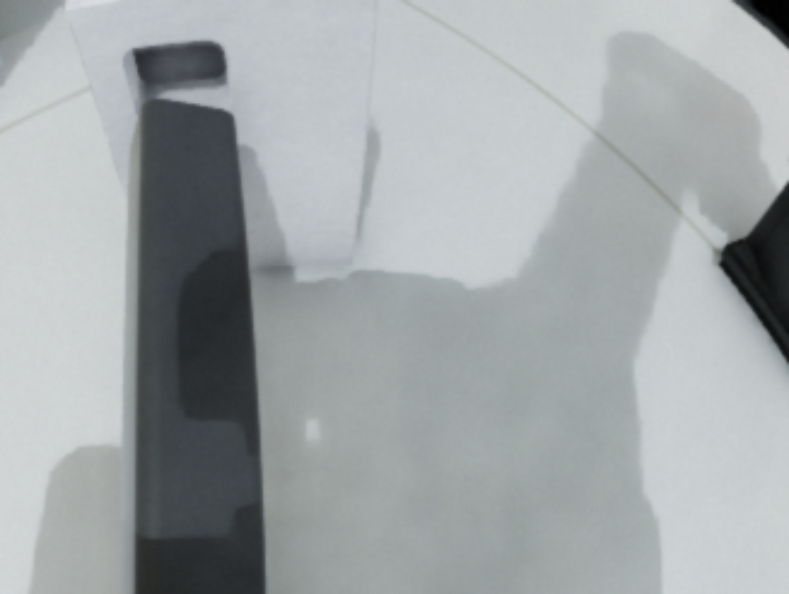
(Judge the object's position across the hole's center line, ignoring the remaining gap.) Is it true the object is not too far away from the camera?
No
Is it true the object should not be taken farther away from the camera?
Yes
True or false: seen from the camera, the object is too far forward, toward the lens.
False
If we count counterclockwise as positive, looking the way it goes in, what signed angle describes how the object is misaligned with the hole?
-21°
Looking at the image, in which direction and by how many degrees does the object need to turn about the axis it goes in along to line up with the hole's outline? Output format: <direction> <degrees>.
counterclockwise 21
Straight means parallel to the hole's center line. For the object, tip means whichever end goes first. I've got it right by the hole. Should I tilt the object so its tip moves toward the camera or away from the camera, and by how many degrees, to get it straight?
Tip away from the camera, 4°
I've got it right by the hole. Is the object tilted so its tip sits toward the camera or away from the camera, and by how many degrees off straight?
Tip toward the camera, 4°
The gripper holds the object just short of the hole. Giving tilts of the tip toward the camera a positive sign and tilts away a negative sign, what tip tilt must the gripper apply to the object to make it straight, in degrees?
-4°
